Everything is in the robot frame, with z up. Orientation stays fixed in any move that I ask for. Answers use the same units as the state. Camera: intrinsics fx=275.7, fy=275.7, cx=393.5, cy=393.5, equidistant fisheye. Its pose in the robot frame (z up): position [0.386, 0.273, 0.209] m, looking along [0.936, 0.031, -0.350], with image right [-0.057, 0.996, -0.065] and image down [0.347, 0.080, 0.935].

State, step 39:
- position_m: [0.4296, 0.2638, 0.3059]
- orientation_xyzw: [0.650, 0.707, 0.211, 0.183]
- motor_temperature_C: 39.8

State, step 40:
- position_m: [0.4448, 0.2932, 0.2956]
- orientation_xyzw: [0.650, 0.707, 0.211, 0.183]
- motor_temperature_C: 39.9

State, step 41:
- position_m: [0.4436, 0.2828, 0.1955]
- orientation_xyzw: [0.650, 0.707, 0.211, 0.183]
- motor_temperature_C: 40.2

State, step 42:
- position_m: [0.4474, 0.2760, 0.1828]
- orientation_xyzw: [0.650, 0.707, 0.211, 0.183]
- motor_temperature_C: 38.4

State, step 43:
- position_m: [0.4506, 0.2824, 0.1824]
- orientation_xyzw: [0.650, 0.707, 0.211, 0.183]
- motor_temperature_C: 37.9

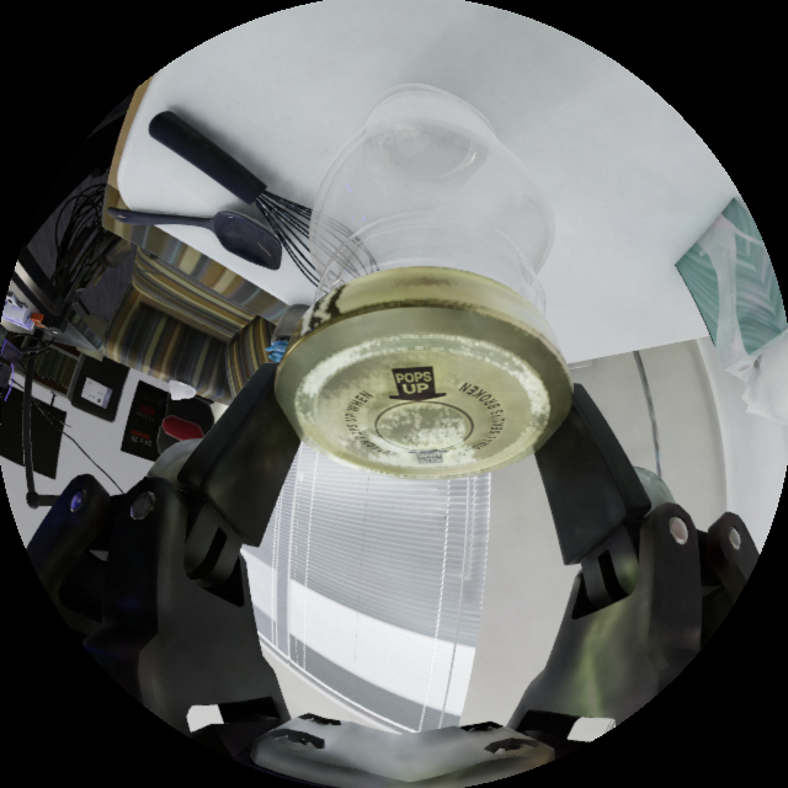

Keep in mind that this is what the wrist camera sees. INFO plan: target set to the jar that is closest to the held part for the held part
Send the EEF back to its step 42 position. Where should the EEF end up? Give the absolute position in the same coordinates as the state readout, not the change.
[0.4474, 0.2760, 0.1828]
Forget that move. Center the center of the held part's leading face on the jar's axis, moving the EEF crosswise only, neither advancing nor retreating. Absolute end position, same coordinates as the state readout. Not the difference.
[0.4503, 0.2837, 0.1824]
